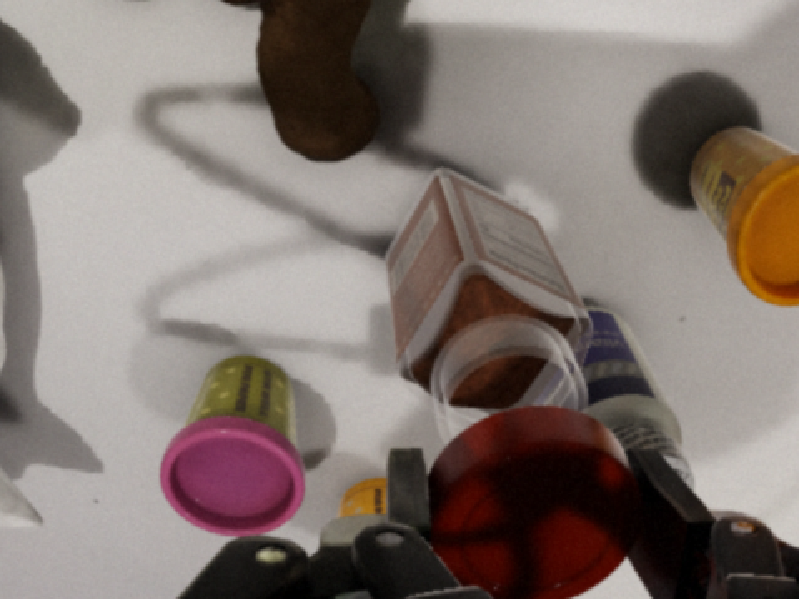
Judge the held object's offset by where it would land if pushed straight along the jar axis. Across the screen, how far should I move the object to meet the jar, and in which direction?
1.8 mm to the right

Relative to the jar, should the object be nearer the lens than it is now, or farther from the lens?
Farther

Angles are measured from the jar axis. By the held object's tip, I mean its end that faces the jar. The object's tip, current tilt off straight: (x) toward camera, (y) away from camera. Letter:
y

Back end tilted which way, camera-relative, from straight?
Toward the camera.

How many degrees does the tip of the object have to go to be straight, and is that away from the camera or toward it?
5°, toward the camera
